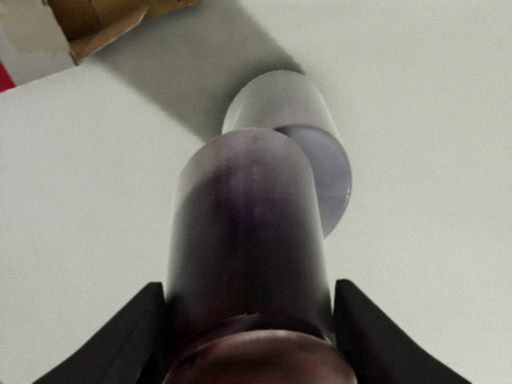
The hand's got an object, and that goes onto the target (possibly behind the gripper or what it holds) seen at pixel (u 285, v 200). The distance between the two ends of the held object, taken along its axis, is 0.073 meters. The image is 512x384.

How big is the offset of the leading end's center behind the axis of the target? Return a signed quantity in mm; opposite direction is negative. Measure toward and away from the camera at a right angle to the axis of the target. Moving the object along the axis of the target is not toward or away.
-4.0
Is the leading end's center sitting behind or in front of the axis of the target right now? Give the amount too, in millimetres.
in front, 4.0 mm
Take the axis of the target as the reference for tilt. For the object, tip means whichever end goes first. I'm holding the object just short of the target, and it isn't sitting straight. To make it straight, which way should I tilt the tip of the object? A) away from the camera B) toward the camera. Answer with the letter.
A
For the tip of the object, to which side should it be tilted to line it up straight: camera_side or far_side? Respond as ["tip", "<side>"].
["tip", "far_side"]
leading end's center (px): (242,201)
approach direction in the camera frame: [-0.04, -0.53, 0.85]
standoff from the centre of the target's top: 4.1 mm
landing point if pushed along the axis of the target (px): (242,193)
